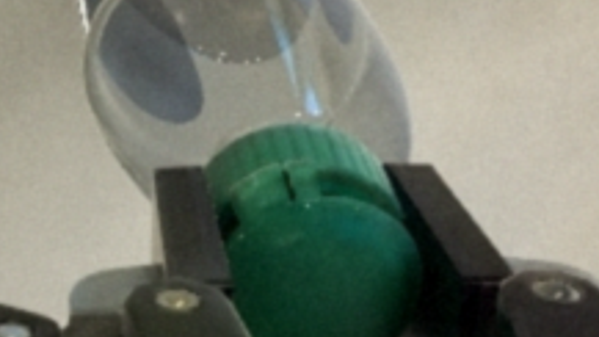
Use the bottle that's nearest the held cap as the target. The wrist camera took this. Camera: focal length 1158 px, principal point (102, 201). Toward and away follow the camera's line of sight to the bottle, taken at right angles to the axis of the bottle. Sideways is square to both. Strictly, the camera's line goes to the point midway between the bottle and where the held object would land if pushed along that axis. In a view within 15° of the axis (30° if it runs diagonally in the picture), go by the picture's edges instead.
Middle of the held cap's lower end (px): (287, 213)
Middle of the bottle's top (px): (275, 182)
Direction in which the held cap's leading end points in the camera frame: [-0.04, -0.51, 0.86]
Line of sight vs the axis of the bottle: 31 degrees
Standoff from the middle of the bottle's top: 18 mm
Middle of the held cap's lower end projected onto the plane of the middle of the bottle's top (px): (267, 155)
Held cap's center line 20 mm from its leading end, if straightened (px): (313, 291)

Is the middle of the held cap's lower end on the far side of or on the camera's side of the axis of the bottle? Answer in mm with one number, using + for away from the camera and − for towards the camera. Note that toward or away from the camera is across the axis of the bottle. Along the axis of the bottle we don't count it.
-5

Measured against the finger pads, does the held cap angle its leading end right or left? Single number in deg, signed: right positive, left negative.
0
